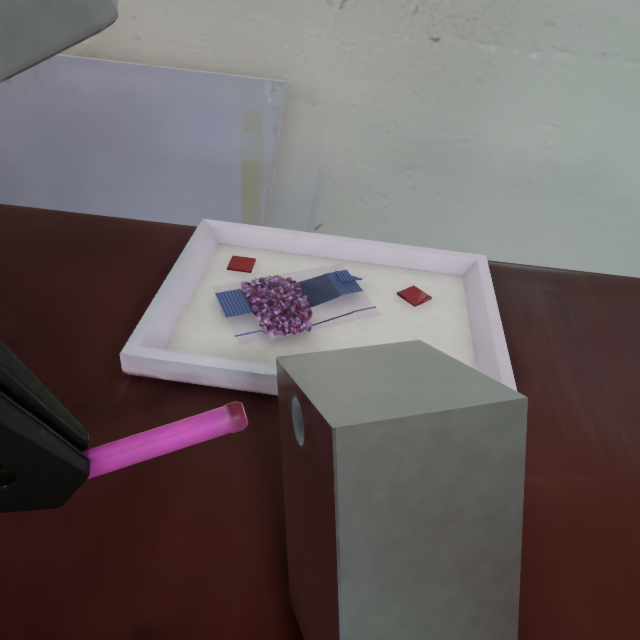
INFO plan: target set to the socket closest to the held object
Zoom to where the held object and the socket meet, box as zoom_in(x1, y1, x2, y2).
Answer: zoom_in(130, 300, 350, 520)
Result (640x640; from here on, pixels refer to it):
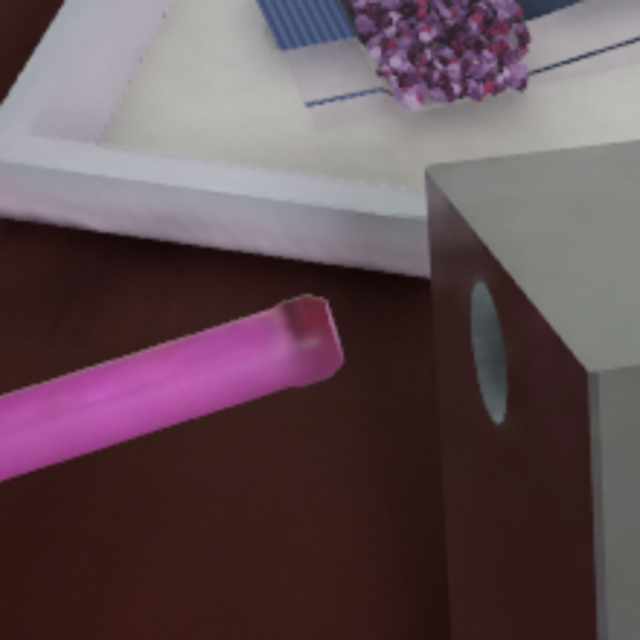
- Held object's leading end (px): (334, 330)
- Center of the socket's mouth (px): (488, 351)
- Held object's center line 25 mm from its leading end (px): (64, 417)
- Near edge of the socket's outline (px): (504, 350)
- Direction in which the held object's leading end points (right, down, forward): [0.95, -0.29, 0.11]
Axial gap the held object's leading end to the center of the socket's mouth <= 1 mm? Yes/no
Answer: No
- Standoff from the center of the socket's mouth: 13.4 mm
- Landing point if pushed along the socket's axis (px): (478, 309)
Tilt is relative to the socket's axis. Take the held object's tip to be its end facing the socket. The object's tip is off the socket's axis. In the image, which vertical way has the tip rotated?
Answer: Up
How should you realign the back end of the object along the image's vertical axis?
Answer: Tilt it up
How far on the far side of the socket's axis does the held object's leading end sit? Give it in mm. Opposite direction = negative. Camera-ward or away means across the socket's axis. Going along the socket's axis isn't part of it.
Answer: 1.9
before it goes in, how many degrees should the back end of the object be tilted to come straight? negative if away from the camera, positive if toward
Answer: +11°
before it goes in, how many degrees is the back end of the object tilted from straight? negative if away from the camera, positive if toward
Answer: -11°
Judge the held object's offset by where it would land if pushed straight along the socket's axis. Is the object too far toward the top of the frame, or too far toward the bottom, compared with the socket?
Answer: Too far toward the top
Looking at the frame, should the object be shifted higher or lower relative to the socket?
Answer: Lower
